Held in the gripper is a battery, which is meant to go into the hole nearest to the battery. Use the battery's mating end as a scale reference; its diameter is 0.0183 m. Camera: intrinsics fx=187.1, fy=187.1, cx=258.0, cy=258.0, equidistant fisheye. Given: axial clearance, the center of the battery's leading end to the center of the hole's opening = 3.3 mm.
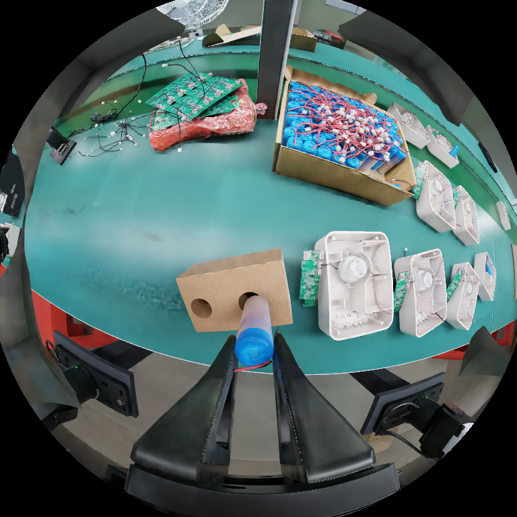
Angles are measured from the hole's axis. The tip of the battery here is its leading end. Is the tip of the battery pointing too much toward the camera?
No
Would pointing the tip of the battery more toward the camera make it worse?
No
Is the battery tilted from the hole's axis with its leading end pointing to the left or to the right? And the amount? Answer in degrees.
left, 3°
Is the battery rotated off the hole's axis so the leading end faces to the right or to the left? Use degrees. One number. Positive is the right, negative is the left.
-3
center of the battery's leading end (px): (256, 306)
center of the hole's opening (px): (250, 303)
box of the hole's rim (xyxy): [238, 292, 263, 313]
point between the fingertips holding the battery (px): (255, 341)
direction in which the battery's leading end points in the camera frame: [0.01, -0.09, 1.00]
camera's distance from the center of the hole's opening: 15.0 cm
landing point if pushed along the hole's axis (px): (257, 304)
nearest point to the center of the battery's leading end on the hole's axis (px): (250, 305)
